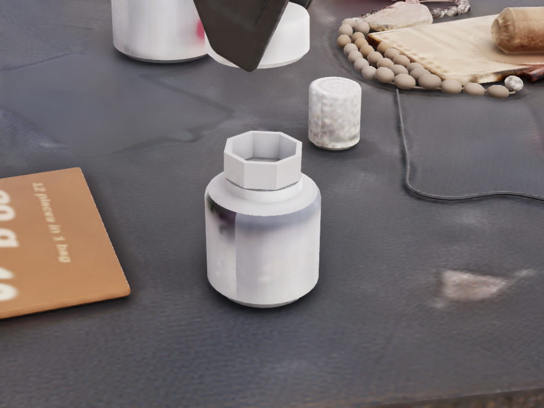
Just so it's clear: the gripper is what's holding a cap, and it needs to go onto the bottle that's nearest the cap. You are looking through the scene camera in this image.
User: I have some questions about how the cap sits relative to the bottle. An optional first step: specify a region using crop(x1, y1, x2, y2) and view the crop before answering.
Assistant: crop(160, 30, 340, 210)
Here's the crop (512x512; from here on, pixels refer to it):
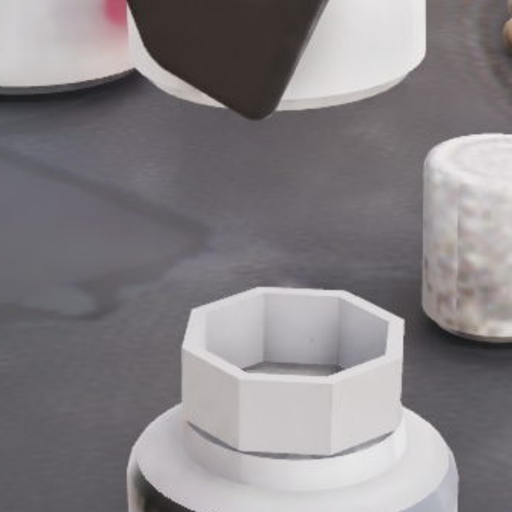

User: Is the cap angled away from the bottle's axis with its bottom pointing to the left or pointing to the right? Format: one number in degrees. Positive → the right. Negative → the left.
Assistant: +2

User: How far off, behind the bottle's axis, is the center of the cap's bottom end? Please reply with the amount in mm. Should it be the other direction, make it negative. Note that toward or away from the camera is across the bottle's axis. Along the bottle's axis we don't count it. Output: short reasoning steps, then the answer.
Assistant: Bottom at x=278, y=66, bottle at x=294, y=333
Gap along the axis ≈ 24.4 mm
Pushed straight on, it lands at x=274, y=306
Its miss has a component of 26.1 px away from the viewer
Scale that way ≈ 4.46 px/mm
Offset = 26.1 / 4.46 = 5.9 mm
So: +5.9
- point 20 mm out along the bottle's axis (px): x=298, y=135
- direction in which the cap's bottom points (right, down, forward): [0.02, 0.88, 0.47]
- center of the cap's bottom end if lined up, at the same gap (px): x=299, y=89
